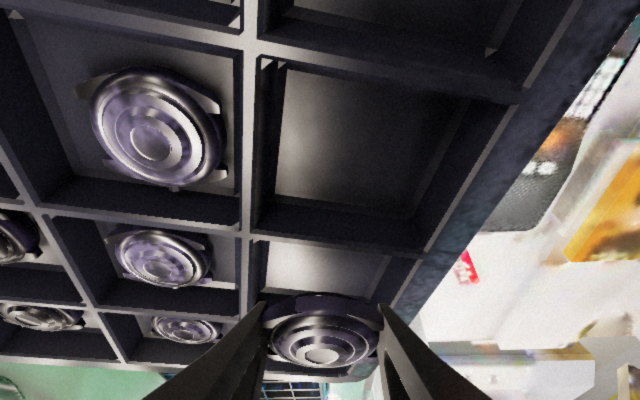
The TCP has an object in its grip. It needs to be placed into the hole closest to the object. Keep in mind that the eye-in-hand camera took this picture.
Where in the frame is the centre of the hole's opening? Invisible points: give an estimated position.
(324, 294)

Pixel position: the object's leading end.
(322, 320)

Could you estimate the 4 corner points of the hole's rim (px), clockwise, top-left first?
(250, 239), (421, 260), (376, 332), (247, 321)

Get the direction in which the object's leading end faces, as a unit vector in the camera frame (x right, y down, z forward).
[0.02, -0.62, 0.78]

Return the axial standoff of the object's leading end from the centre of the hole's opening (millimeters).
19.1 mm

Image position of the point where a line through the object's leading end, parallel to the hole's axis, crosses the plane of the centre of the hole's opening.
(322, 277)

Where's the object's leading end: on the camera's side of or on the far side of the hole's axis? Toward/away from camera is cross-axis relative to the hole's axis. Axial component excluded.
Camera's side

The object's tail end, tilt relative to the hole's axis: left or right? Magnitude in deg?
Left, 1°

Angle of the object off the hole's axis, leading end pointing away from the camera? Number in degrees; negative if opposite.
0
